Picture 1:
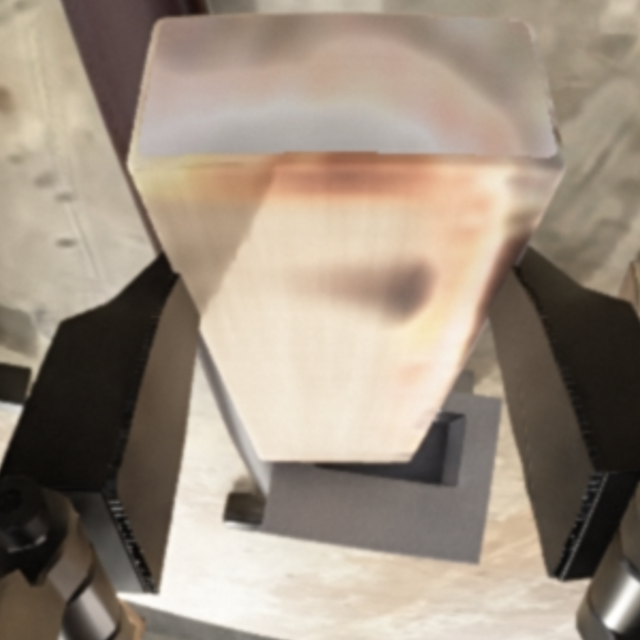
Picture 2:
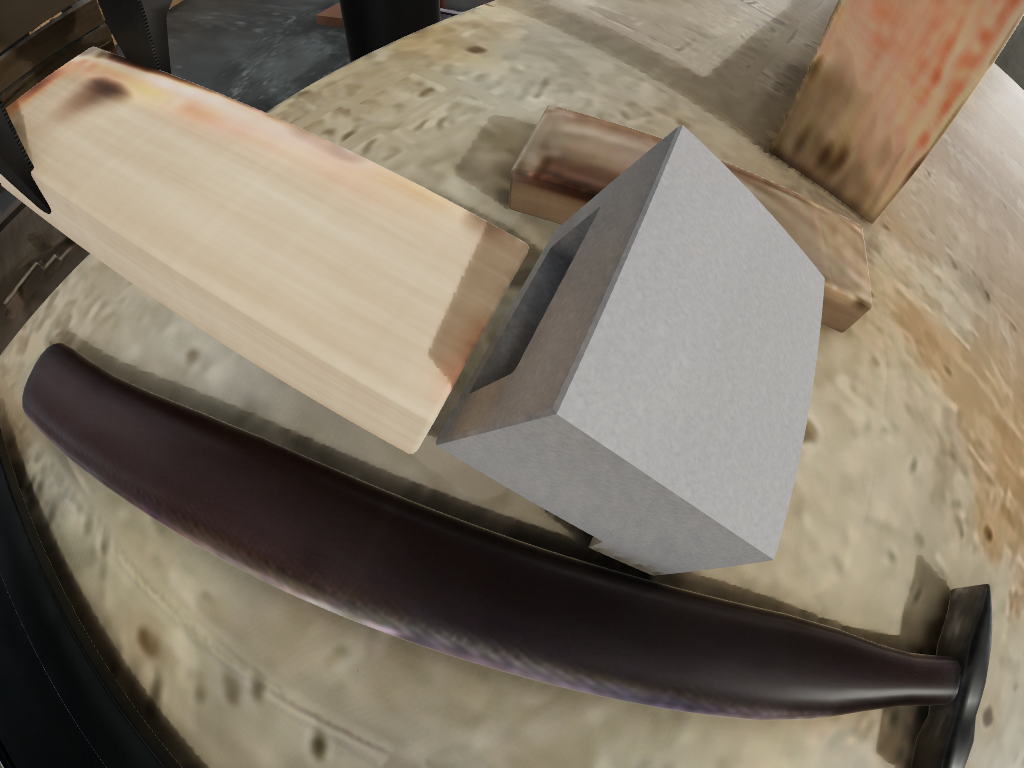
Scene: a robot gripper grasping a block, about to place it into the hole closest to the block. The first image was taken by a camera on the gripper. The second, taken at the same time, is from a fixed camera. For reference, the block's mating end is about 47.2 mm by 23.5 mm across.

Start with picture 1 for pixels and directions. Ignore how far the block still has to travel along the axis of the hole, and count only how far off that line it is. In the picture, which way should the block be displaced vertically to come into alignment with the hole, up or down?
Down

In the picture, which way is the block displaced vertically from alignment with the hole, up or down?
Up

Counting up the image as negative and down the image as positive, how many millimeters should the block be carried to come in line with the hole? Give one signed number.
+4.8 mm

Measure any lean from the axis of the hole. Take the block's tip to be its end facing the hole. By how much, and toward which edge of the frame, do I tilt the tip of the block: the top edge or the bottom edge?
9.9° toward the top edge

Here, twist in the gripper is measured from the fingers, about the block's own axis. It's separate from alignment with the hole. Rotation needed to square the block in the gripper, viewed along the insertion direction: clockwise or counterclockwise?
Counterclockwise

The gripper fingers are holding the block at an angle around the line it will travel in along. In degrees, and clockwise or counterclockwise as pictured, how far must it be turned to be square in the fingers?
1.9 degrees, counterclockwise

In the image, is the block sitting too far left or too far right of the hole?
Left

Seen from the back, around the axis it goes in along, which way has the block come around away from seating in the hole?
Counterclockwise

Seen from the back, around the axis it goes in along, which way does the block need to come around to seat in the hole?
Clockwise

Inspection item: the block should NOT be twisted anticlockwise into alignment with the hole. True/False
True
